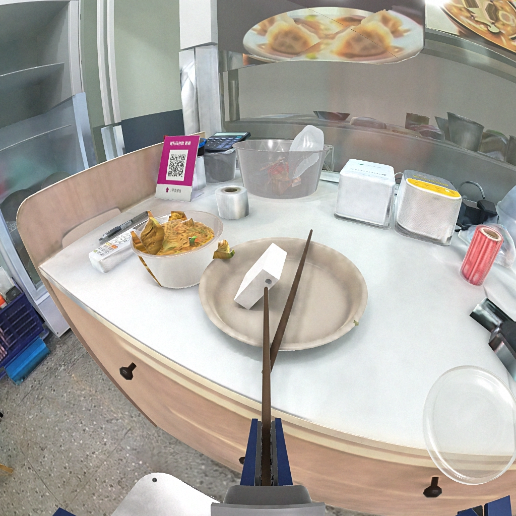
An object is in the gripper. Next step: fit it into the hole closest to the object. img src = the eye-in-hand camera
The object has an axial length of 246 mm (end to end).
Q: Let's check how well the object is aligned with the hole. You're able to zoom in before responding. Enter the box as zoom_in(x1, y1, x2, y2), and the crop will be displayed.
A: zoom_in(210, 230, 310, 330)
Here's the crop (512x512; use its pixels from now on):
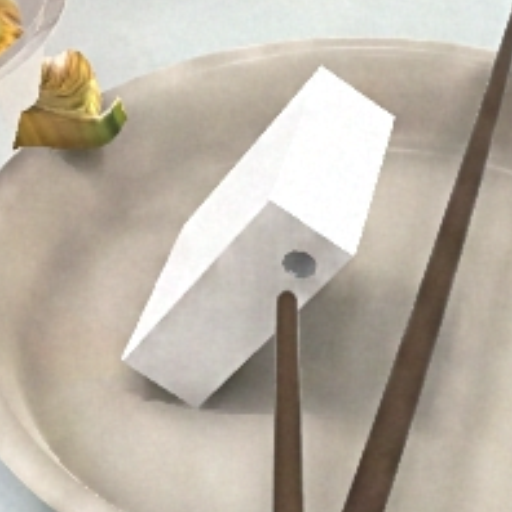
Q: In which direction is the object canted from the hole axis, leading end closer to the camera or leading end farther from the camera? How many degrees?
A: closer, 4°
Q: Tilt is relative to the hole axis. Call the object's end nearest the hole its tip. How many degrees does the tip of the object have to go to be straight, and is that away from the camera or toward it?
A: 4°, away from the camera
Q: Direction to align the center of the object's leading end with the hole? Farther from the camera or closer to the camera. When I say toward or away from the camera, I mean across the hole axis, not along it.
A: farther
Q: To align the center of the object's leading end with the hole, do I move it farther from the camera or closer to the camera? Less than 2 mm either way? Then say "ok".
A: farther
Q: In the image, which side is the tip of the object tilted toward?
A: Left
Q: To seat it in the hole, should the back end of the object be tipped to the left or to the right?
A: left
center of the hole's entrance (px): [299, 264]
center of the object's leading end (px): [286, 294]
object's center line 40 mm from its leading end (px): [287, 470]
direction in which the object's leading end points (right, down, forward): [0.02, -0.67, 0.74]
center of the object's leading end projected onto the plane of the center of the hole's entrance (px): [301, 252]
